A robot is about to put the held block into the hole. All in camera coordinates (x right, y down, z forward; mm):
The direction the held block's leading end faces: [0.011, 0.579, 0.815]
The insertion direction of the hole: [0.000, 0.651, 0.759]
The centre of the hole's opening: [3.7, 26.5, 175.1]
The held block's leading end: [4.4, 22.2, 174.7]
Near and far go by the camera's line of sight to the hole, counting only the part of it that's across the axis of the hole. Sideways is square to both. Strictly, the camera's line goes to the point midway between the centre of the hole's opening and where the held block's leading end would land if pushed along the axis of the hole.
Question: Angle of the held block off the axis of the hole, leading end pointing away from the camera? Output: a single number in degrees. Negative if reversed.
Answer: 5
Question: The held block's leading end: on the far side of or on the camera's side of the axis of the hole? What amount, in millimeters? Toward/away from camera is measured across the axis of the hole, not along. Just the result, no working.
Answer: Far side, 3.1 mm
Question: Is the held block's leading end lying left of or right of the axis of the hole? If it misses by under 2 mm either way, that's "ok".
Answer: ok
